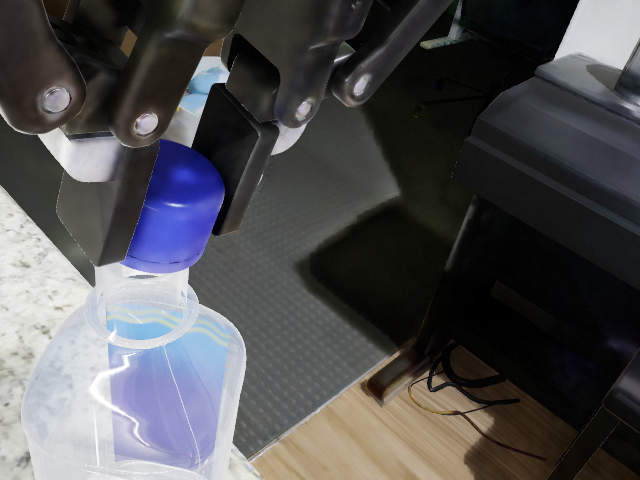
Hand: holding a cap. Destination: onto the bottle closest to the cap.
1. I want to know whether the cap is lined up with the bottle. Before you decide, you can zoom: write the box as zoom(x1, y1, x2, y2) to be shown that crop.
zoom(50, 130, 280, 360)
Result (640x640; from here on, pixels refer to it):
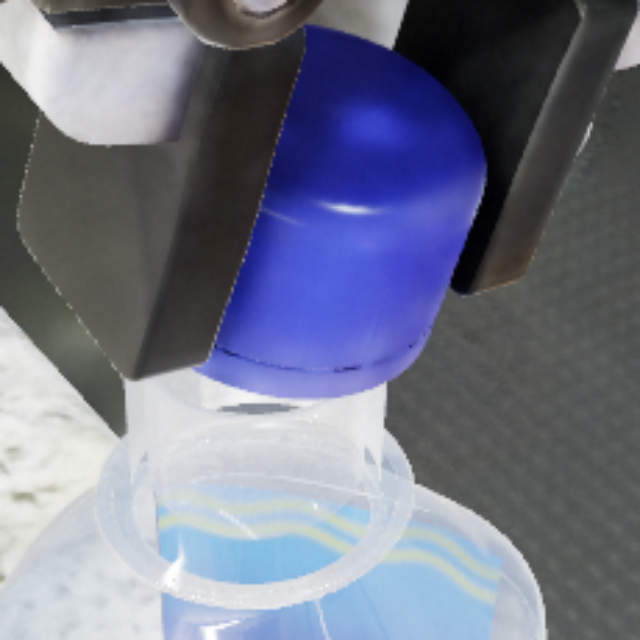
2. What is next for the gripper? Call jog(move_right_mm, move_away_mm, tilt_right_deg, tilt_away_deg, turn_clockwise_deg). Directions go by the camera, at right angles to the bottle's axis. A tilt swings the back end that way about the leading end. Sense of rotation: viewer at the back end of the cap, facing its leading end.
jog(-1.8, -0.9, -12, 4, 0)
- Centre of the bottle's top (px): [258, 339]
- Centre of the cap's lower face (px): [277, 285]
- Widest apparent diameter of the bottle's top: 266 px
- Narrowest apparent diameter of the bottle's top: 166 px
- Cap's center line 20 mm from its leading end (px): [328, 127]
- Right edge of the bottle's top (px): [389, 339]
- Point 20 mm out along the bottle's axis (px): [258, 173]
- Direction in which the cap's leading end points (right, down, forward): [-0.40, 0.70, 0.59]
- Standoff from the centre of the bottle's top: 0.0062 m
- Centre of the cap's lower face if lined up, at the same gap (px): [258, 291]
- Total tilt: 13 degrees
